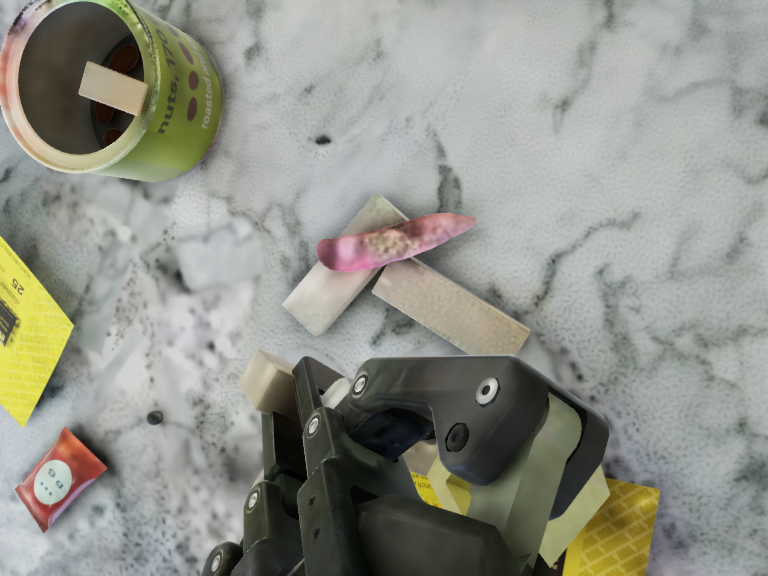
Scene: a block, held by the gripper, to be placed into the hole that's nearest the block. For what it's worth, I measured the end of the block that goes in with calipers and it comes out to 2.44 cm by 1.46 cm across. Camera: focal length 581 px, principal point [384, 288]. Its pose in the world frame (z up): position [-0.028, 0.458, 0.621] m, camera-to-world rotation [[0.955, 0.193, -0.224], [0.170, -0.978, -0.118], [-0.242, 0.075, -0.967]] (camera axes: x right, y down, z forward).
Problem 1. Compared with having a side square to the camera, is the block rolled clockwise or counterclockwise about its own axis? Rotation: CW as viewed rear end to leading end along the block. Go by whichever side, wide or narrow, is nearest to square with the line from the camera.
clockwise

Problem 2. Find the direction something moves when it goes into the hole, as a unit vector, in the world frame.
[0.76, -0.34, -0.56]

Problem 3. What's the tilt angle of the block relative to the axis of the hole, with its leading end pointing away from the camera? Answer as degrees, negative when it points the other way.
6

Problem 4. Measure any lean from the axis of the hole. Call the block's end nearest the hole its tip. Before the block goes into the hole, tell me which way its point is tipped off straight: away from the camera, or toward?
Away

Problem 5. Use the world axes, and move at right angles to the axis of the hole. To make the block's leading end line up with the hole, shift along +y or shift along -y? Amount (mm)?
-y, 8 mm

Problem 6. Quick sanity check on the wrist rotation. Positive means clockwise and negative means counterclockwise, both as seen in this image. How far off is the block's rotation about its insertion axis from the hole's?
-14°

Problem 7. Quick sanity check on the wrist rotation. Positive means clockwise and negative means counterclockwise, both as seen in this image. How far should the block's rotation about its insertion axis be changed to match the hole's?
14°

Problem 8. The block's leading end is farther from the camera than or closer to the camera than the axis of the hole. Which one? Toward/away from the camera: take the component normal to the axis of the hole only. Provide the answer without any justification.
closer

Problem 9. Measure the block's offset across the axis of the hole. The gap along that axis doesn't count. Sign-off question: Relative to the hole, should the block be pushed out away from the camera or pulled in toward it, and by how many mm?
Out away from the camera, 2 mm

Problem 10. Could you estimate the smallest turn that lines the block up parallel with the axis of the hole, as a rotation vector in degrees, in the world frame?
[-1, -5, 2]

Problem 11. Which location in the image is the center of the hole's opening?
[465, 488]

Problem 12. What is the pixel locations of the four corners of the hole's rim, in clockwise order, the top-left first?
[464, 455], [489, 495], [466, 524], [444, 482]

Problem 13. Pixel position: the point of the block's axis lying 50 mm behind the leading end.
[317, 403]

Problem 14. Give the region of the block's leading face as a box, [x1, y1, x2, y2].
[395, 418, 444, 478]

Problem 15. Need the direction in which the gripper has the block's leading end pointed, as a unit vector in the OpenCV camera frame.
[0.75, 0.44, 0.50]

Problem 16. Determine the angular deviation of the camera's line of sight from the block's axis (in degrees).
50°

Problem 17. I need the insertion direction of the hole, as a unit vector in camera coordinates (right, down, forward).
[0.80, 0.44, 0.41]

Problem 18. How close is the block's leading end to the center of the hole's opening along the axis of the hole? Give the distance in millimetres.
30 mm

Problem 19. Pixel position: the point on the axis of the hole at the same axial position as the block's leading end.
[409, 465]

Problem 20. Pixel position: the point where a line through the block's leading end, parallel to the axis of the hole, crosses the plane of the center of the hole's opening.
[475, 470]

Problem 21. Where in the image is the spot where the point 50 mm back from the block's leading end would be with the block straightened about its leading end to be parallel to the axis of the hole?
[311, 401]
